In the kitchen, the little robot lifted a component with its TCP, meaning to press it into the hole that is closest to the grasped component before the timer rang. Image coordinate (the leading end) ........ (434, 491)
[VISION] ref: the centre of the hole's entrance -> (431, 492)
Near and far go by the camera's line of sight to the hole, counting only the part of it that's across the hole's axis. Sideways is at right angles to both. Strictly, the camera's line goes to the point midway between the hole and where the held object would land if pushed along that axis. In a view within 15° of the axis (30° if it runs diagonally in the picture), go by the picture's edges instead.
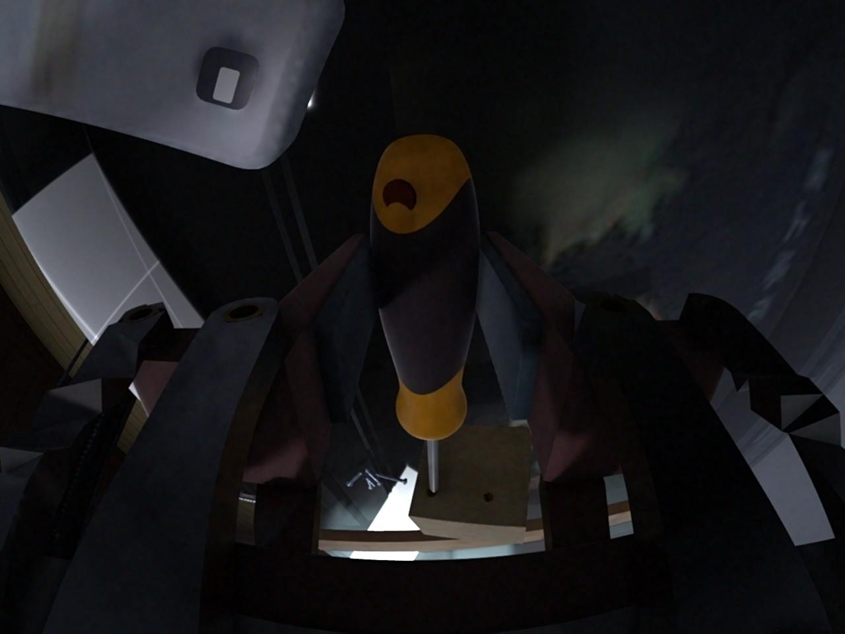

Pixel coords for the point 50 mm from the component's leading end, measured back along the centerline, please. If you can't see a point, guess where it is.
(433, 455)

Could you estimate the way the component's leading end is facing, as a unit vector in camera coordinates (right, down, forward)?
[0.03, 0.75, 0.66]

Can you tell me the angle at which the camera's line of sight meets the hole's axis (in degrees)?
22 degrees

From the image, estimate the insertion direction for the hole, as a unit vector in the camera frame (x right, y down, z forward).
[0.20, 0.72, 0.67]

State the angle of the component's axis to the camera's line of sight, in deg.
22 degrees

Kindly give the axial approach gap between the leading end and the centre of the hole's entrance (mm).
2 mm

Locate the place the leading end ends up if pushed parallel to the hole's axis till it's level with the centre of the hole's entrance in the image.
(434, 492)

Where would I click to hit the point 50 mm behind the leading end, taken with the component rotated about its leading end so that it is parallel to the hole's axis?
(416, 458)

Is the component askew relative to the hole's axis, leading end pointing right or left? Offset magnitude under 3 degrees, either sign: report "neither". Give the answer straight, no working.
Left
